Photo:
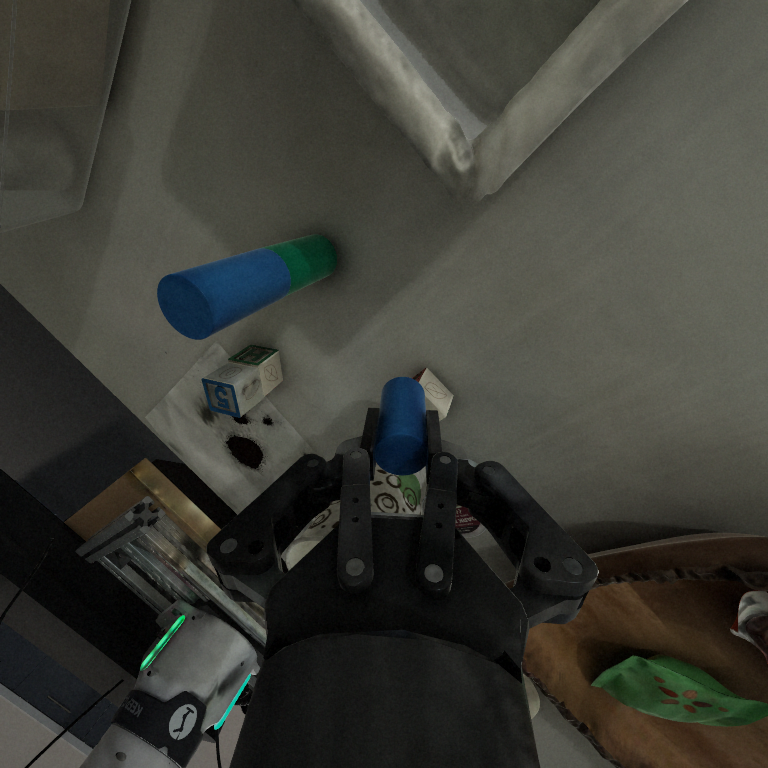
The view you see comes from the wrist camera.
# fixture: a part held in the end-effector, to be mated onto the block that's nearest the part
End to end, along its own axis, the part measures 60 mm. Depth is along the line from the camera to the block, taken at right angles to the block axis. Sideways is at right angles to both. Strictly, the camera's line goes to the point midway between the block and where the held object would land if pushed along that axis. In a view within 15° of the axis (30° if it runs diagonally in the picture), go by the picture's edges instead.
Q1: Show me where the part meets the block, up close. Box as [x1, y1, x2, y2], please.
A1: [290, 270, 500, 480]
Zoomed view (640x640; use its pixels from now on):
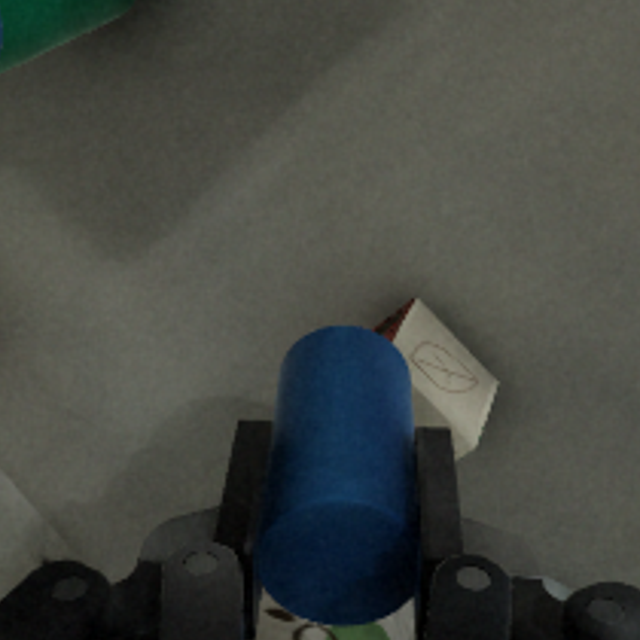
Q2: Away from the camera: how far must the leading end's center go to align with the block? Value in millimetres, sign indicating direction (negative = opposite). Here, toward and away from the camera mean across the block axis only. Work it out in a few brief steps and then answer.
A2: Leading end at [344, 381], block at [385, 433]
Gap along the axis ≈ 7.0 mm
Pushed straight on, it lands at [353, 365]
Its miss has a component of 45.3 px nearer to the camera
Scale that way ≈ 3.54 px/mm
Offset = 45.3 / 3.54 = 12.8 mm
=> +12.8
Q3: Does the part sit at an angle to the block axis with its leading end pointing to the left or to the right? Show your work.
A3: Leading end at [344, 381]
50 mm back along its center line: [339, 529]
If it were straight, that would be at [264, 521]
The difference has a component of 70.6 px to the right
At about 5.53 px/mm, that's 70.6 / 5.53 = 12.8 mm
Its rear end leans asin(12.8 / 50) = 15° that way, so its leading end points to the left
=> Left
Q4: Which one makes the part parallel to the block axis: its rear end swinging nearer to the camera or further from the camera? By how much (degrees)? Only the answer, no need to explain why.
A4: 6° further
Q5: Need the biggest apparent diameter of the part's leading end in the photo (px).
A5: 132
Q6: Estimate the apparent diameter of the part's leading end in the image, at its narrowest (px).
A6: 111
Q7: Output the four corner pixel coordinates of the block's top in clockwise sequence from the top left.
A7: [297, 418], [385, 353], [477, 448], [385, 506]
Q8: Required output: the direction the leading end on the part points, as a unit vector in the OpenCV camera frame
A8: [0.06, -0.51, 0.86]
